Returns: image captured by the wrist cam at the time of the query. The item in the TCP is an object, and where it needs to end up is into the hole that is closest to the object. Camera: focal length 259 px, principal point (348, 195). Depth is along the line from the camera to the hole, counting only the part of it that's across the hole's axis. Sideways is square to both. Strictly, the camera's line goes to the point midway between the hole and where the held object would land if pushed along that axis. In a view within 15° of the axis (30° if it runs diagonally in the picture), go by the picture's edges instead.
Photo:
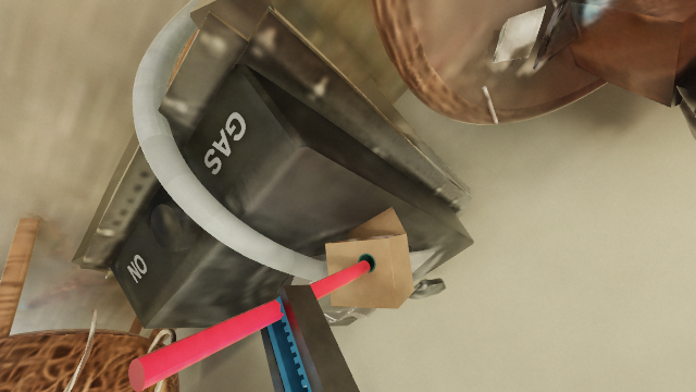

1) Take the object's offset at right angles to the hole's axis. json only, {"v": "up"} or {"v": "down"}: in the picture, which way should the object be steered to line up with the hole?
{"v": "up"}

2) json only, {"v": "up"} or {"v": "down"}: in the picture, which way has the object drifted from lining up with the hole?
{"v": "down"}

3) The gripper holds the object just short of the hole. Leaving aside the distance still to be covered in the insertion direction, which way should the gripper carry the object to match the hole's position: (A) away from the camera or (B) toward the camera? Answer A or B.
B

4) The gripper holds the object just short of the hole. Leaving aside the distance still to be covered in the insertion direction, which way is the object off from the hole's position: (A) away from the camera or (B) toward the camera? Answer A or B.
A
